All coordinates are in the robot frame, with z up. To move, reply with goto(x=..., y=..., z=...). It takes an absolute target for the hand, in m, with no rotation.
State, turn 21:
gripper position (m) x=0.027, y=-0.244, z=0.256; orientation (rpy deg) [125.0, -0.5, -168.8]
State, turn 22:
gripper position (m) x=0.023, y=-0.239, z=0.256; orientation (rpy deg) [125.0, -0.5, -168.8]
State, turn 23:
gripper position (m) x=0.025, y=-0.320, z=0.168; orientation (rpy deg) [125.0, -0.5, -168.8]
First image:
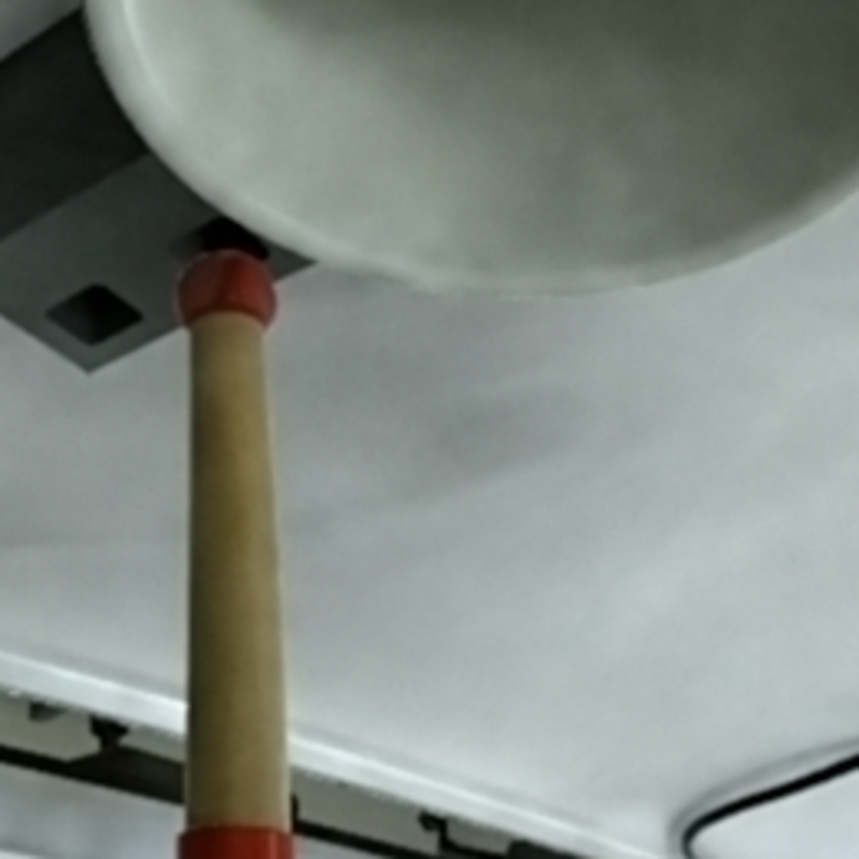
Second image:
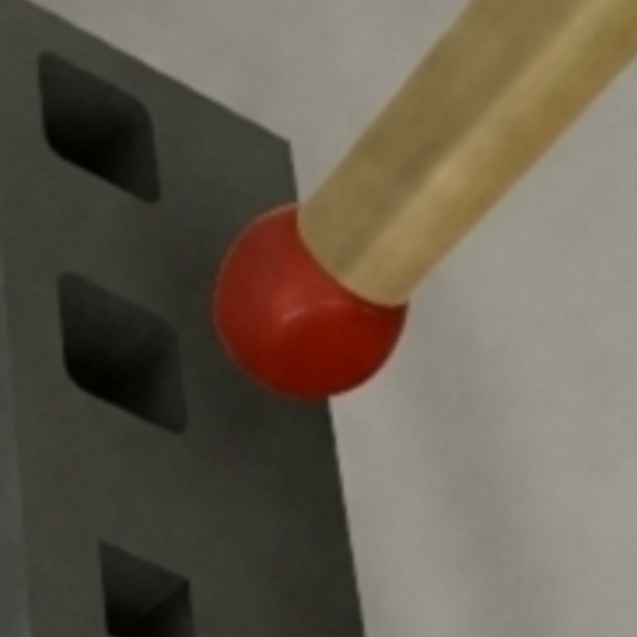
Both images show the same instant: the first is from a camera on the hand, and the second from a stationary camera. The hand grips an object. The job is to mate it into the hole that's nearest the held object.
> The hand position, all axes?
x=0.025, y=-0.320, z=0.168
